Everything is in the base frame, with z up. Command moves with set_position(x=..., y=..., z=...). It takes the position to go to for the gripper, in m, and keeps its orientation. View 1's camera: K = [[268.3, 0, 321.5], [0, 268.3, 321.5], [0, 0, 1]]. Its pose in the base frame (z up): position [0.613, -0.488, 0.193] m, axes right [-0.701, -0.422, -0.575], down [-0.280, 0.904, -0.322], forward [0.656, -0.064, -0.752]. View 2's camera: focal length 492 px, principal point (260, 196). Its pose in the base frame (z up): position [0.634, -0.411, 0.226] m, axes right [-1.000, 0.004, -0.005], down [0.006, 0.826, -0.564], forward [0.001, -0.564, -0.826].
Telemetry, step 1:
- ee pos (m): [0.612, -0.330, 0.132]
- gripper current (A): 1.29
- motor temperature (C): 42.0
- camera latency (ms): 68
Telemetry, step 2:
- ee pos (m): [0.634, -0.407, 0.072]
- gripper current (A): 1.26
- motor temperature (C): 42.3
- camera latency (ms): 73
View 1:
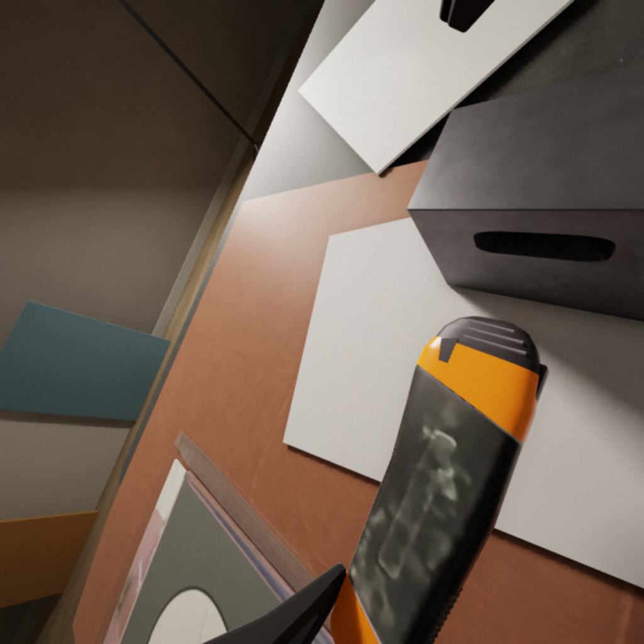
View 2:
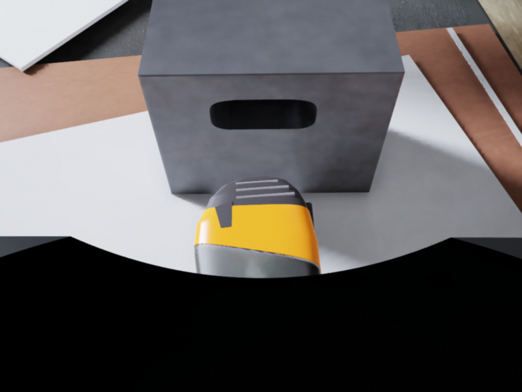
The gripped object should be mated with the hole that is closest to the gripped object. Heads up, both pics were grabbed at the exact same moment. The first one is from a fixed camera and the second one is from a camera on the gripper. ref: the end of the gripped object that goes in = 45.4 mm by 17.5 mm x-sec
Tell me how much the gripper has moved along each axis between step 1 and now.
[0.022, -0.077, -0.060]

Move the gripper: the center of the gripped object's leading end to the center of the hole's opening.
set_position(x=0.631, y=-0.442, z=0.076)

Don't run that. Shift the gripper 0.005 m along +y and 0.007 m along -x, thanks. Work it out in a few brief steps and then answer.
Now at [0.634, -0.407, 0.072]
Move by [-0.007, 0.005, 0.000]
x: 0.634 - 0.007 = 0.627
y: -0.407 + 0.005 = -0.402
z: 0.072 + 0.000 = 0.072
Final answer: set_position(x=0.627, y=-0.402, z=0.072)
